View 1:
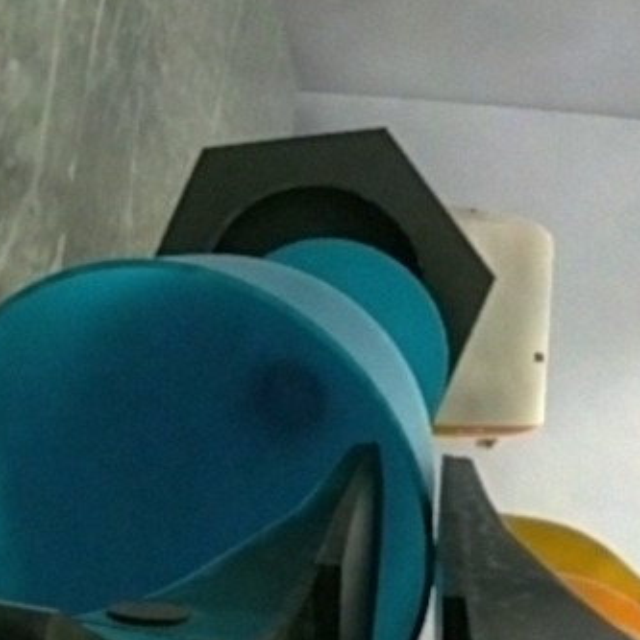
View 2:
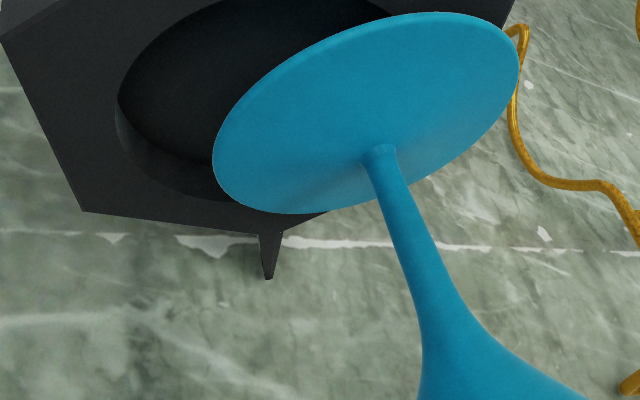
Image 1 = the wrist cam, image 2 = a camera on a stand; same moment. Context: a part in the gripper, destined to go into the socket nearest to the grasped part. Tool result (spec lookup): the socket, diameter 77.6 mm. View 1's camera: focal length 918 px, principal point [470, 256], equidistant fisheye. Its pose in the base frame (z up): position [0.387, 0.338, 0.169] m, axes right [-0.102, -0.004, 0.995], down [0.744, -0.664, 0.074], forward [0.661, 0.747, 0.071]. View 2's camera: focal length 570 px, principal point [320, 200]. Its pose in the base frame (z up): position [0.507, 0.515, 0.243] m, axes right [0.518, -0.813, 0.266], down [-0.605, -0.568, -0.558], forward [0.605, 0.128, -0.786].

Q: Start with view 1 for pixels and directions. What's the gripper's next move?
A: Tilt the part's back end 5° right and 6° up in the image, pivoting on its leading end. Move the part 8 mm left and 19 mm up in the image. Then guide it straight in.
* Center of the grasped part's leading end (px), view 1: [328, 357]
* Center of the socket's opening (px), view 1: [308, 297]
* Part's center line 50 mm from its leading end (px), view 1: [298, 388]
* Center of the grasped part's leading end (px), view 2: [366, 128]
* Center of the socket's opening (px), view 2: [276, 117]
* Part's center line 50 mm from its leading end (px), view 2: [446, 324]
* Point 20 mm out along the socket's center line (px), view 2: [292, 181]
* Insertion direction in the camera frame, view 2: [-0.22, -0.83, 0.51]
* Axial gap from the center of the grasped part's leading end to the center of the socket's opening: 11 mm
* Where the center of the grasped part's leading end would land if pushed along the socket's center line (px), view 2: [354, 95]
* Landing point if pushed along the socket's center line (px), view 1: [331, 355]
